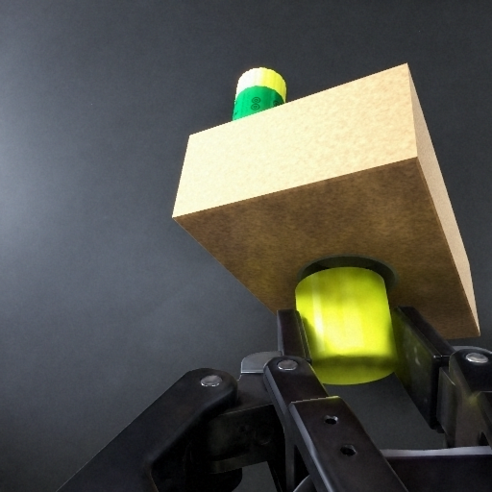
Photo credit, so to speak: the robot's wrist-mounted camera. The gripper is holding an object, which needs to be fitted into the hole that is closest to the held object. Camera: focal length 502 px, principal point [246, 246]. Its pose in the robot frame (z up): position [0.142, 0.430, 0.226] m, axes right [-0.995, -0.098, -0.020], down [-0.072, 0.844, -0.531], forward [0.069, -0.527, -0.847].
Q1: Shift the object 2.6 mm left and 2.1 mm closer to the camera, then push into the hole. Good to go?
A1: No. That move goes the wrong way. Tilt the object's rear end 7° left, pivoting on its leading end. Move the object 2.6 mm right and 2.1 mm closer to the camera. Then guide it straight in.

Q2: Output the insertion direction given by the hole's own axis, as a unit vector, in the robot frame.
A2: [0.00, -1.00, 0.00]

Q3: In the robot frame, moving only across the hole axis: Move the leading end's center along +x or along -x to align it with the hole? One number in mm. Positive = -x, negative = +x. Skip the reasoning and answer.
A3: +2.3

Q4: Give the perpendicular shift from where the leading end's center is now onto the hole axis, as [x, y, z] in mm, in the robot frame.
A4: [-2.3, 0.0, 2.4]

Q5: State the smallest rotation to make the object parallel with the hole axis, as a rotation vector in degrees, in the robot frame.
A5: [0, 0, -7]
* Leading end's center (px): [339, 288]
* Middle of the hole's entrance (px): [346, 280]
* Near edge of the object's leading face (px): [339, 266]
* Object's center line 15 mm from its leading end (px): [344, 328]
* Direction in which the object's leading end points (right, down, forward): [-0.02, -0.84, 0.54]
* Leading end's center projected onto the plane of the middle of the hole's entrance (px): [339, 282]
